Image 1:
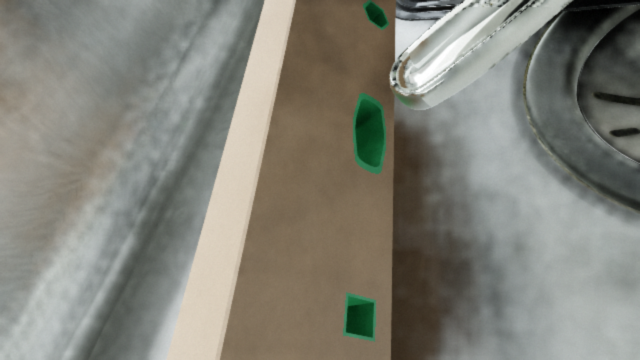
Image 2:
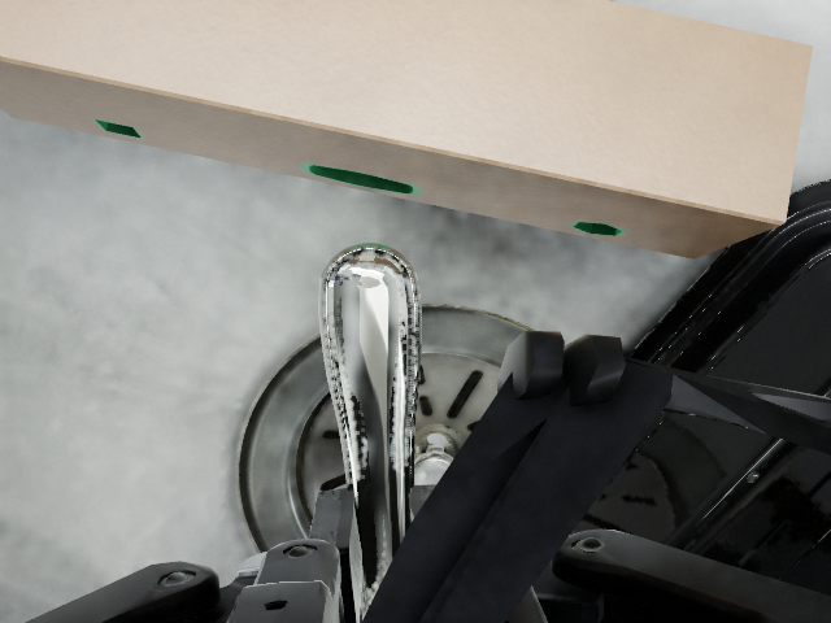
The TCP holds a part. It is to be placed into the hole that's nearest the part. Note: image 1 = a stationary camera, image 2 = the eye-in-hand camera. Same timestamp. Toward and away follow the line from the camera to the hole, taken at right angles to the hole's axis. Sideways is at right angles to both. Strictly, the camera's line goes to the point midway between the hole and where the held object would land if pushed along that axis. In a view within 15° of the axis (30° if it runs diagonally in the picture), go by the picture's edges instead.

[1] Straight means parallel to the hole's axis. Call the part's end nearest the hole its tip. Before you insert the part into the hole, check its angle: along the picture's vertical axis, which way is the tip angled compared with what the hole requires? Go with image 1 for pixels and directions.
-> Down

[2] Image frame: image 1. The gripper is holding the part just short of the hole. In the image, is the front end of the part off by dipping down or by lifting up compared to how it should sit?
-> down

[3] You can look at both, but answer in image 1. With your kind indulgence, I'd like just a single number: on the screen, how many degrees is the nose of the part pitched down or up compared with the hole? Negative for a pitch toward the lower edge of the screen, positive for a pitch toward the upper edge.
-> -2°

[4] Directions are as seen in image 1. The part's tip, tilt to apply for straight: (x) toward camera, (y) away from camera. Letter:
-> y

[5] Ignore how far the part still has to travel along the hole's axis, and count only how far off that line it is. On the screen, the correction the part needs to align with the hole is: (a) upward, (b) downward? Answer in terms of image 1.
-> (b) downward

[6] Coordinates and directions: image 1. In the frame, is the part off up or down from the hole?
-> up

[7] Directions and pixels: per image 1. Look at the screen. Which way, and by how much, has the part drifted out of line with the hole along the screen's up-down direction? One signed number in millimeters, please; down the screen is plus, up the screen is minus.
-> -4.4 mm
